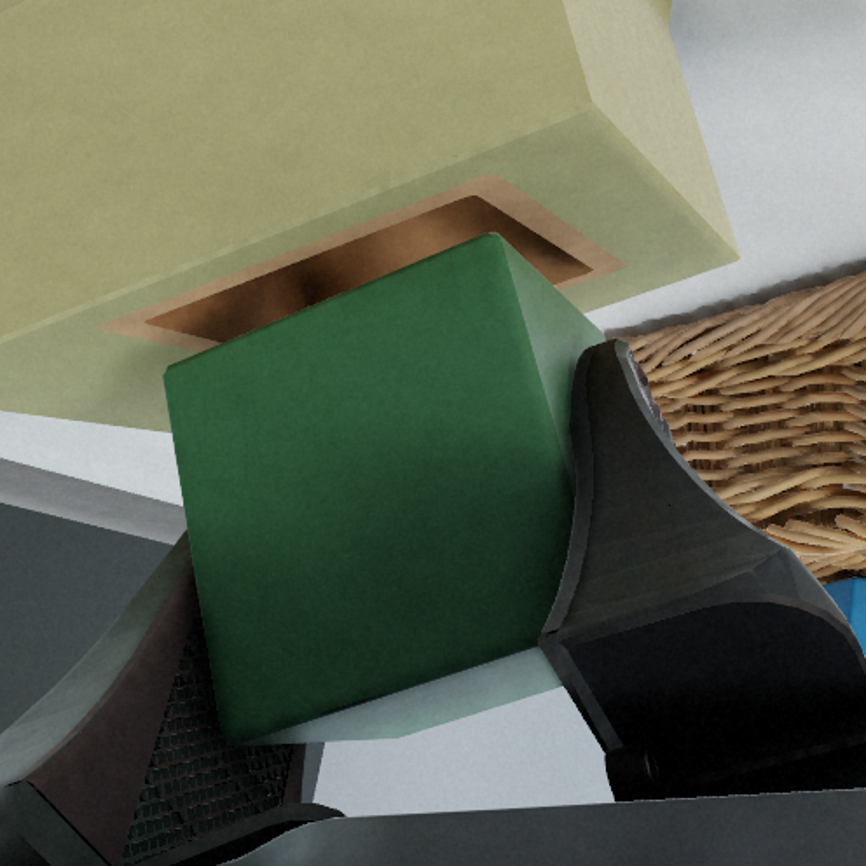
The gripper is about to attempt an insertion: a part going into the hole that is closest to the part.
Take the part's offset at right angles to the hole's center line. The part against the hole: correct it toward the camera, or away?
away

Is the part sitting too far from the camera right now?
No

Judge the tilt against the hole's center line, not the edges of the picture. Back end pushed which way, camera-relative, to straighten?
Away from the camera.

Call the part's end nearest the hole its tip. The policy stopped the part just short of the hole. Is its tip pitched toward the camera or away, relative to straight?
Its tip is pitched away from the camera.

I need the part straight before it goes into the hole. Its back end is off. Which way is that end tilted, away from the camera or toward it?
Toward the camera.

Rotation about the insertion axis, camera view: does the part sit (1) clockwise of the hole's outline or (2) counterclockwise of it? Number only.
1
